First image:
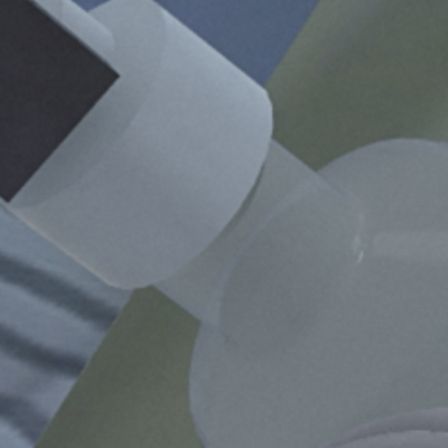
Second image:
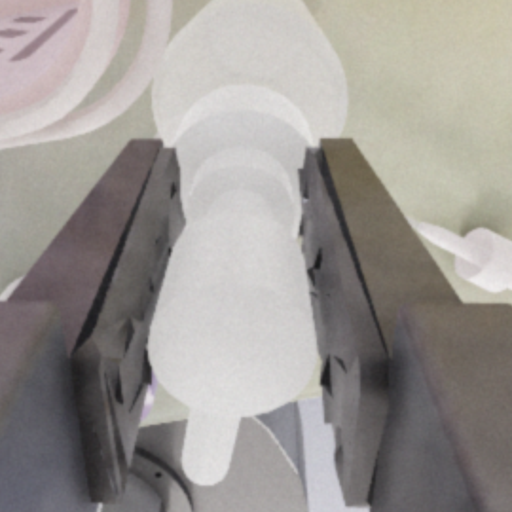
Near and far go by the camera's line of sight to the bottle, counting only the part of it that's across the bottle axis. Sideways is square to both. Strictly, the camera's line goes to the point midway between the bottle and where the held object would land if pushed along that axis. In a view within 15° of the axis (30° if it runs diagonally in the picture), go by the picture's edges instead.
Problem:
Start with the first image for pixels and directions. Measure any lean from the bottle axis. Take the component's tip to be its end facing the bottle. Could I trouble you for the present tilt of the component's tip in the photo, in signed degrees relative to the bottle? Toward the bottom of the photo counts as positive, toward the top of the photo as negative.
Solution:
+2°
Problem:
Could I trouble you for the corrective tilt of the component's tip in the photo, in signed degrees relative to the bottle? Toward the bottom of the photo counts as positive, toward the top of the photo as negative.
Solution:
-2°
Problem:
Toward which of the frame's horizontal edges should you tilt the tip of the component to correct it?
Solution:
Toward the top edge
